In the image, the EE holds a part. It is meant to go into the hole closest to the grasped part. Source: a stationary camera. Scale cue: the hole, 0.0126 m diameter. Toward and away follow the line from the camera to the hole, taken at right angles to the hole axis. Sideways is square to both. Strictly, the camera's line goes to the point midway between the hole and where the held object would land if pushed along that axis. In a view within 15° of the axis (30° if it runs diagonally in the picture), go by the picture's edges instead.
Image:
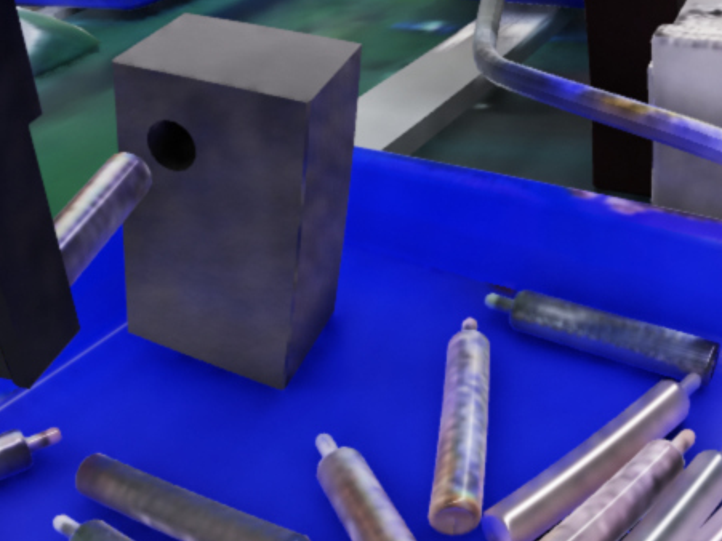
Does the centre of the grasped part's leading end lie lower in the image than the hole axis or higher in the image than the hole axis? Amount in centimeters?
higher, 0.13 cm

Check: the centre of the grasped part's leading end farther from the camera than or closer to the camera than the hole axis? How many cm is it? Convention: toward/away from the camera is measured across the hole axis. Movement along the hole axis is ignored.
farther, 0.16 cm

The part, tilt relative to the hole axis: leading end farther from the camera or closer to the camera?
farther

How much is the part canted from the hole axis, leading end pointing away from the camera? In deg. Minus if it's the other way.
4.5

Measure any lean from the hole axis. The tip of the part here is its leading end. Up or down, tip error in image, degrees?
Up 6.0°

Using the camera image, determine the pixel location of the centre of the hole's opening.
(171, 145)

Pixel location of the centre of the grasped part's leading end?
(130, 173)

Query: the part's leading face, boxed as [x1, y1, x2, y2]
[107, 150, 152, 194]

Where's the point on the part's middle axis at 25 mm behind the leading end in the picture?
(75, 237)

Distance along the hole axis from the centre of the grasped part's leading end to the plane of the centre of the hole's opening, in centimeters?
1.42 cm

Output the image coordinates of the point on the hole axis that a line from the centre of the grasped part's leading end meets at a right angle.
(138, 174)

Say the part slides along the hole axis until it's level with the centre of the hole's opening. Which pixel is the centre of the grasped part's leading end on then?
(163, 144)
